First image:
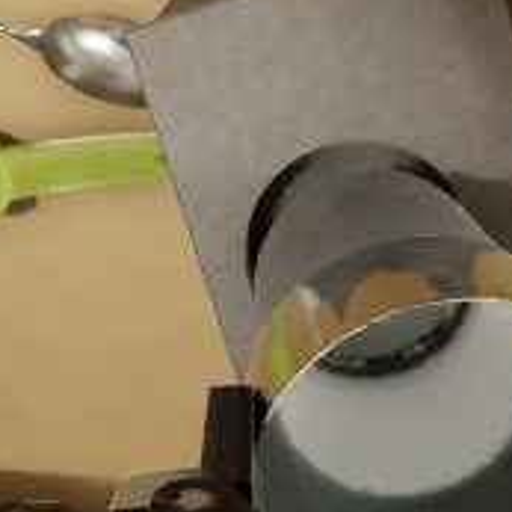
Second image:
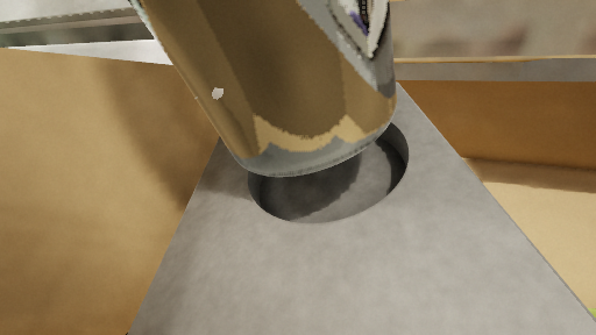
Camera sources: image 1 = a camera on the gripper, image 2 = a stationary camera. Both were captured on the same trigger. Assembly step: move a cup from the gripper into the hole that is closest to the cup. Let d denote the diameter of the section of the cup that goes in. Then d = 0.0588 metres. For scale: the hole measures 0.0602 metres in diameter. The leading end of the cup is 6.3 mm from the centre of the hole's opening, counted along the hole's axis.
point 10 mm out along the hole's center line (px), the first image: (361, 264)
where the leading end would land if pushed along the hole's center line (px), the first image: (367, 268)
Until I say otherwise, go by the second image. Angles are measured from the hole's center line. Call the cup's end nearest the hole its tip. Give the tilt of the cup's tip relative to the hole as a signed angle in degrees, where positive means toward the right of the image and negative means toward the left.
+3°
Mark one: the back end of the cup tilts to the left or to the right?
left
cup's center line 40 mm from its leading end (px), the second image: (270, 12)
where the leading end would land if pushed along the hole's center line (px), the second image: (317, 148)
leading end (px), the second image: (313, 135)
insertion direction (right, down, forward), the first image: [0.10, -0.35, 0.93]
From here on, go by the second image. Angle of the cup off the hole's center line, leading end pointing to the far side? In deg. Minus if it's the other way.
-10
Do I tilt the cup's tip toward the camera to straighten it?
No.
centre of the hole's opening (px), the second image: (320, 153)
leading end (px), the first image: (368, 274)
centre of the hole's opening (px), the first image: (360, 255)
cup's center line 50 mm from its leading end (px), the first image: (403, 361)
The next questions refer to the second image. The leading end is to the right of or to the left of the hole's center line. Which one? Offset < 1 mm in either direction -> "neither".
neither
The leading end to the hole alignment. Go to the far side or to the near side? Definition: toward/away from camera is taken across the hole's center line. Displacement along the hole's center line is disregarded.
near side
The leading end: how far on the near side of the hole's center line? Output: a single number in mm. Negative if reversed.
-3.9
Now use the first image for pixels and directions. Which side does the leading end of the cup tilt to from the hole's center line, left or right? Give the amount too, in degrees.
left, 6 degrees
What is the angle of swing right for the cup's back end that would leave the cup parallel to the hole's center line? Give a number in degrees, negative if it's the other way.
-6
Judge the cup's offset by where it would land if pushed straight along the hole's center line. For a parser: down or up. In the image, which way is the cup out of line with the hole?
down
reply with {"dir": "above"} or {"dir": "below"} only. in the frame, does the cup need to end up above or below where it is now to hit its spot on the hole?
{"dir": "above"}
